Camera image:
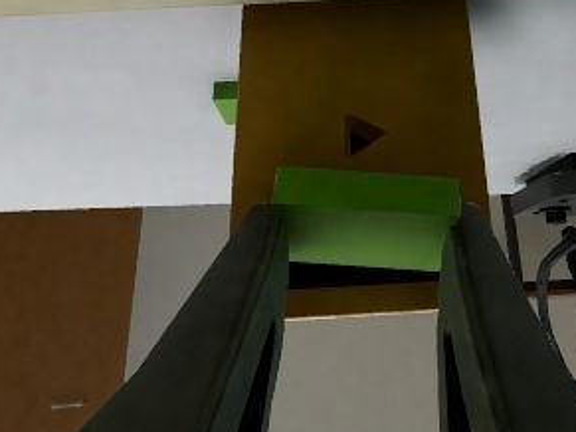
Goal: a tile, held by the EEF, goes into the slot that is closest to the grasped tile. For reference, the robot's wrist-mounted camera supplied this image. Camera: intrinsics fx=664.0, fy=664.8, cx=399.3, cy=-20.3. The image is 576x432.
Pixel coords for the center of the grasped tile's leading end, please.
(364,249)
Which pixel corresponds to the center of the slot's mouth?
(362,251)
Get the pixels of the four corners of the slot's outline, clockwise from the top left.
(273,224), (448,213), (453,280), (271,291)
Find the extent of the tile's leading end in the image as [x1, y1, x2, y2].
[285, 227, 440, 272]
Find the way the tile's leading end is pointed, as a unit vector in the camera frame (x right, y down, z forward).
[-0.06, 0.63, 0.77]
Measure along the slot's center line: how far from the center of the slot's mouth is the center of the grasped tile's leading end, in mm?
Hard to tell when looking along the axis: about 0 to 10 mm. A look from the side would help.
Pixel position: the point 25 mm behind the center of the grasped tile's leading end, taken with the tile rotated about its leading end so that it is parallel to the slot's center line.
(354,230)
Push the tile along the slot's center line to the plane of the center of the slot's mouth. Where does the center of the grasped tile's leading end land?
(365,252)
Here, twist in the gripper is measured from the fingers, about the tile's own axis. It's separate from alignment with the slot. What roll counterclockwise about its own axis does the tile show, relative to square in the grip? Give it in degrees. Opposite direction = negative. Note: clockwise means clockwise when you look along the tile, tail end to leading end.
-2
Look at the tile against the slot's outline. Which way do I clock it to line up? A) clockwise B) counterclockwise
B
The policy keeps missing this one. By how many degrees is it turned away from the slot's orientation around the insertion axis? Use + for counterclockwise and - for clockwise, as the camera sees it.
-6°
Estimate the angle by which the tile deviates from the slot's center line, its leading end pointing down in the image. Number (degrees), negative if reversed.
+12
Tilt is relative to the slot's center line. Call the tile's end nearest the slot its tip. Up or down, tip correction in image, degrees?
Up 12°
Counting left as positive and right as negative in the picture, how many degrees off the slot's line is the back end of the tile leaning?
-4°
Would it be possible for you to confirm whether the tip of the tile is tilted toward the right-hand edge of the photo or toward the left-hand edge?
It is tilted toward the left-hand edge.
